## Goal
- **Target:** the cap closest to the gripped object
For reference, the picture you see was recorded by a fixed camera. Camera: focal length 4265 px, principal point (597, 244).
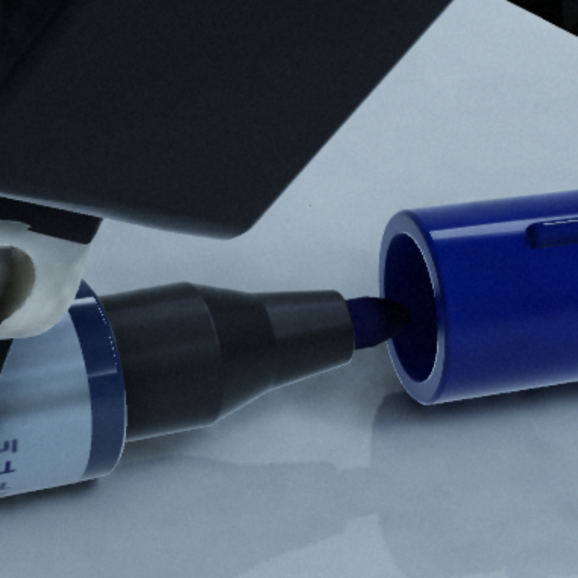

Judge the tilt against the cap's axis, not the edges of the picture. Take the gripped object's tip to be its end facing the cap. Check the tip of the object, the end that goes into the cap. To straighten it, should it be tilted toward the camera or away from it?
Toward the camera
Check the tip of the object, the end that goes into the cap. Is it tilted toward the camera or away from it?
Away from it
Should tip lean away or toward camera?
toward
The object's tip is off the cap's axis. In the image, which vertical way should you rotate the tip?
Down
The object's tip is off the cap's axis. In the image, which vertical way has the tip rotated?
Up
